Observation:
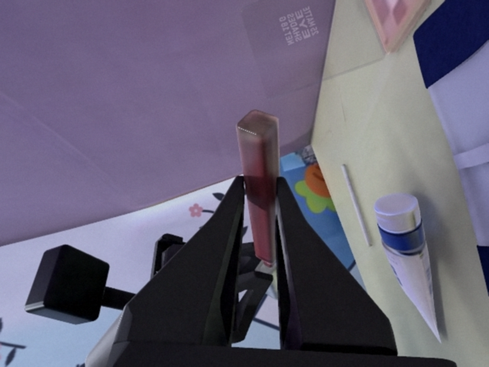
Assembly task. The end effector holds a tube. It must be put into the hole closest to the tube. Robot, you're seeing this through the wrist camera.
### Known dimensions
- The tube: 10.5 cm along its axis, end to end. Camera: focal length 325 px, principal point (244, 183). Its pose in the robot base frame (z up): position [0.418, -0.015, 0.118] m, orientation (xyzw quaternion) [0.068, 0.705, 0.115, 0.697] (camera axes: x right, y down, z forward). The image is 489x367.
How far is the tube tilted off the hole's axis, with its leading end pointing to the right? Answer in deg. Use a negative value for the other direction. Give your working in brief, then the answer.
Leading end at (269, 262)
50 mm back along its center line: (265, 213)
If it were straight, that would be at (252, 218)
The difference has a component of 13.6 px to the right
At about 2.09 px/mm, that's 13.6 / 2.09 = 6.5 mm
Its back end leans asin(6.5 / 50) = 7° that way, so its leading end points to the left
So: -7
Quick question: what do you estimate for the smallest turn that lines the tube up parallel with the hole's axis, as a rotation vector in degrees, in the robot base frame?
[-5, 5, -1]
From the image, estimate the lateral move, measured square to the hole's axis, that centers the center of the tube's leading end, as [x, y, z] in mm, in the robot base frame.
[3.6, -3.4, 4.0]
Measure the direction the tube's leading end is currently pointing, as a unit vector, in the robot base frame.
[0.71, 0.70, 0.07]
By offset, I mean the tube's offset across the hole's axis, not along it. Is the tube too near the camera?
Yes
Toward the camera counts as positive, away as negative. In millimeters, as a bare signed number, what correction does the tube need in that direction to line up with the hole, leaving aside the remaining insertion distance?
-5.4
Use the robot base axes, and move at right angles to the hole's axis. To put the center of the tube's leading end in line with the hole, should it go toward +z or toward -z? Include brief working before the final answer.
Move to the right ≈ -3.4 mm, along [0.04, -0.13, -0.99]
Move away from the viewer ≈ 5.4 mm, along [0.69, -0.71, 0.12]
z: -3.4 × -0.99 + 5.4 × 0.12 = 4.0 mm
So: +z
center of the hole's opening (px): (266, 268)
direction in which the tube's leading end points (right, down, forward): [0.10, 0.65, 0.75]
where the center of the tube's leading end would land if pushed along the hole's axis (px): (274, 273)
